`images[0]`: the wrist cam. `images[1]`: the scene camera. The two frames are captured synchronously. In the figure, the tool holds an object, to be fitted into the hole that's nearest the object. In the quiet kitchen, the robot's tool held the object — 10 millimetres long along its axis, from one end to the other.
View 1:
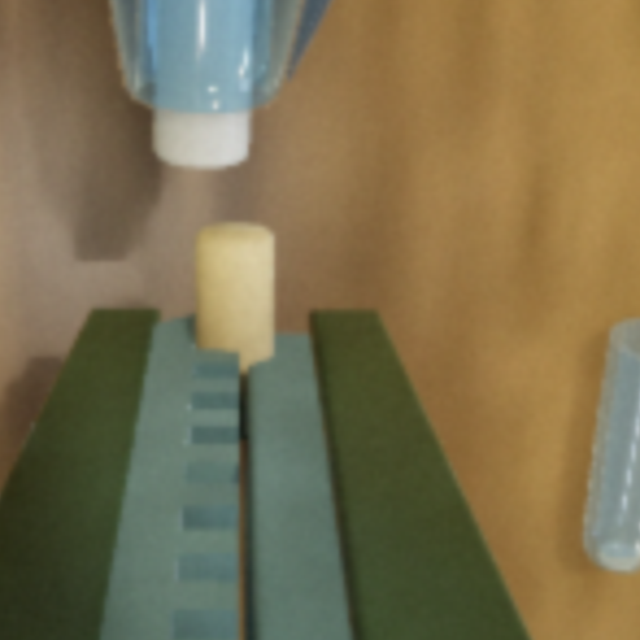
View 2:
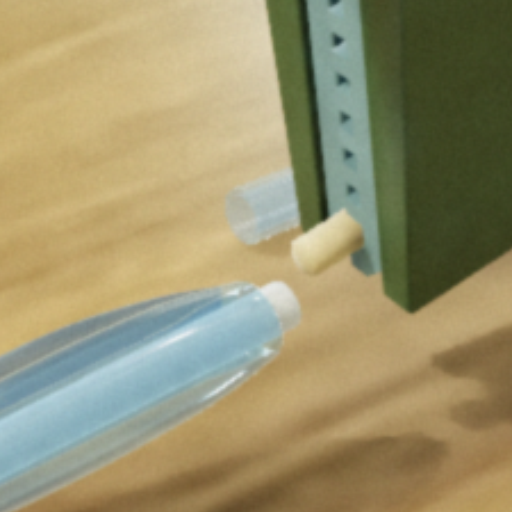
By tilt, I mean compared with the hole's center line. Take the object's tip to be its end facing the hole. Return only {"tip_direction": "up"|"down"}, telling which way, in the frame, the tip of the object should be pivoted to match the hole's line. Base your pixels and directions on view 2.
{"tip_direction": "up"}

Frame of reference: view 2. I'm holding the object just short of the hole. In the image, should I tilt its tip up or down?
Up

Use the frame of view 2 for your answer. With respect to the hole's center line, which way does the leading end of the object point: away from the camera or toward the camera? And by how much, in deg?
4 degrees away

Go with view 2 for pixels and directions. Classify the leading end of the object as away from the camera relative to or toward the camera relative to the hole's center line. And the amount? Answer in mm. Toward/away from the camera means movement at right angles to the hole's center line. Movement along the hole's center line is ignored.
0.5 mm toward

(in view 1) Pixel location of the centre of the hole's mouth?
x=201, y=153

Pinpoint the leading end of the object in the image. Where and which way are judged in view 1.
x=234, y=231

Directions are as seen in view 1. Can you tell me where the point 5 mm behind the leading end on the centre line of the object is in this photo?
x=234, y=337

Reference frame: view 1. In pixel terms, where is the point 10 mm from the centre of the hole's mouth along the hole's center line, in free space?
x=196, y=353

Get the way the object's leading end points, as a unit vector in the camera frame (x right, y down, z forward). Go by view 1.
[0.01, -0.94, -0.34]

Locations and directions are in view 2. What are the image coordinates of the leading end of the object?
x=302, y=260

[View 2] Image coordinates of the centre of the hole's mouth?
x=286, y=303

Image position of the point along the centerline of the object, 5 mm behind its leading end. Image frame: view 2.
x=349, y=230

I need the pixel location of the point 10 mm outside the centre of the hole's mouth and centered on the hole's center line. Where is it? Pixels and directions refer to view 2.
x=381, y=255

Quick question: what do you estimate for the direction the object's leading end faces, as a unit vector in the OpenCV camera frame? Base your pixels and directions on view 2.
[-0.84, 0.51, -0.18]

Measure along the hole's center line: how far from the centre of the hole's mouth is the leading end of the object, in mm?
2.9 mm

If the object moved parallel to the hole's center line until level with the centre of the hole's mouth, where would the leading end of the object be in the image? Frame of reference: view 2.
x=274, y=274

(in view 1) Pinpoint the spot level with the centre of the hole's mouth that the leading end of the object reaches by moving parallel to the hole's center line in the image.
x=236, y=169

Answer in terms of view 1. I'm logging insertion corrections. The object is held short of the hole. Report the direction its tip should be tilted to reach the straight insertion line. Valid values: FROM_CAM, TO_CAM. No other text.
TO_CAM

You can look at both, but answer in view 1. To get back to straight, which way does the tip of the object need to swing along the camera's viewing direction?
Toward the camera
